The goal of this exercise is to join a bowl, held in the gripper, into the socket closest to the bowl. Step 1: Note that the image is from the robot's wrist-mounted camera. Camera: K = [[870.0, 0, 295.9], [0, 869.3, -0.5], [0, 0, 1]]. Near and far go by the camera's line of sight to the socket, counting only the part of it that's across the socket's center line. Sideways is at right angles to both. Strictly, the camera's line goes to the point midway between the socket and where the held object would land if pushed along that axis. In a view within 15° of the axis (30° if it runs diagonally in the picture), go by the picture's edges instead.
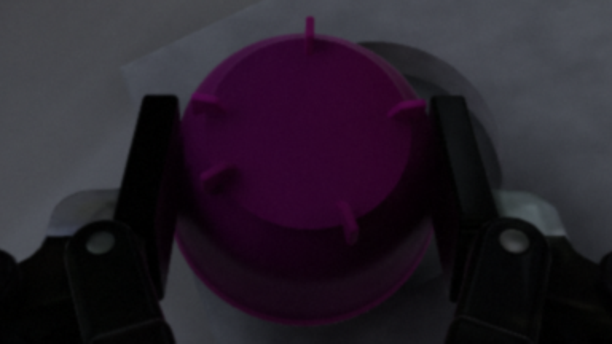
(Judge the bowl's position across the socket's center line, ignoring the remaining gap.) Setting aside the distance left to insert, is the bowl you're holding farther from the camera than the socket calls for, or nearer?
Nearer
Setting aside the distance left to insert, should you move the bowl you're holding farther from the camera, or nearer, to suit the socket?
Farther
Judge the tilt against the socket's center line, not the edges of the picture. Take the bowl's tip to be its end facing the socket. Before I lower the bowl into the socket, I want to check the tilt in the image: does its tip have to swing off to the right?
Yes
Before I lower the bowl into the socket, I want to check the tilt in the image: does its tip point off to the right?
No
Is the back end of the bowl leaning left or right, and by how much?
Right, 11.8°
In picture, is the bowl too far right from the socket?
No
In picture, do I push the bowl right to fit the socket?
Yes
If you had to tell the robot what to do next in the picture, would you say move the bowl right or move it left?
I'd say move it right.
